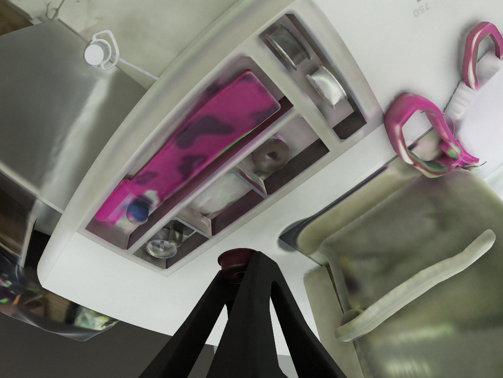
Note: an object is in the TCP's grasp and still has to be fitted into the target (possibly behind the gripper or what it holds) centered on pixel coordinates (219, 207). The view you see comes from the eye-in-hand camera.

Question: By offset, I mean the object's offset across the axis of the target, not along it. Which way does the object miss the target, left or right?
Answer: right

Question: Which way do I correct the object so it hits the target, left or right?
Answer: left

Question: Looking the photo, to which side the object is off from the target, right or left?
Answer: Right

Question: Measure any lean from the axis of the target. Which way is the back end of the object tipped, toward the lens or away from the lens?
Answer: Away from the lens

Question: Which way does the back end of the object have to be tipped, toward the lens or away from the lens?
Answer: Toward the lens
